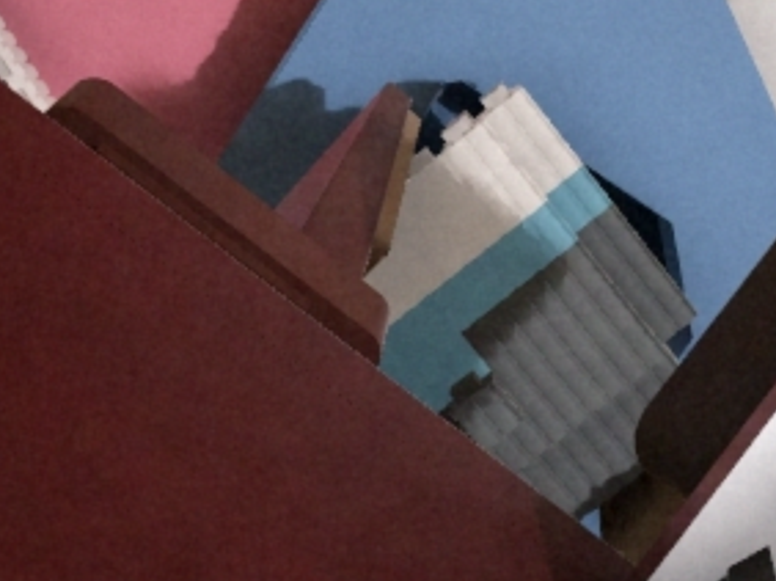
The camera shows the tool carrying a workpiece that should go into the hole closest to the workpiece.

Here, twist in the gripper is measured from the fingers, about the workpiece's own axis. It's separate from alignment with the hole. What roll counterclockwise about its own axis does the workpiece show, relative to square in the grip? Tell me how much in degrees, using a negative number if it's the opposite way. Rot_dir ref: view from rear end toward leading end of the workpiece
-11

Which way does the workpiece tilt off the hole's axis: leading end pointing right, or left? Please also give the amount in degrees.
Left, 1 deg

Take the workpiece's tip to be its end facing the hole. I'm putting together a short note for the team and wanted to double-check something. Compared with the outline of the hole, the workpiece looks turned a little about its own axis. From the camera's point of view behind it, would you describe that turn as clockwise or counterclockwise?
Clockwise

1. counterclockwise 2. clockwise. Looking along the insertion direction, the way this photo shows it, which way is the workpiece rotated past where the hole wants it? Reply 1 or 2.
2

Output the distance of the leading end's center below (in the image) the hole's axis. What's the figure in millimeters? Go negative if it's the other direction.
0.5

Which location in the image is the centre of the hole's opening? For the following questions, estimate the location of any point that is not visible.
(513,297)

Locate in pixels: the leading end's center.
(501,312)

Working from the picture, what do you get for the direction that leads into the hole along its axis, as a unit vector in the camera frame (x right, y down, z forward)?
[-0.05, -0.17, 0.99]

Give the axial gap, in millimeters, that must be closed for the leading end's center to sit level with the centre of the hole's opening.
Hard to tell when looking along the axis: probably 0 to 14 mm. A look from the side would settle it.

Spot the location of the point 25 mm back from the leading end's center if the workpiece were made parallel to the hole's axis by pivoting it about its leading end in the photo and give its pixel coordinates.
(502,350)

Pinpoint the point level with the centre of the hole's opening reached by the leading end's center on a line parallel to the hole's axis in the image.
(500,301)
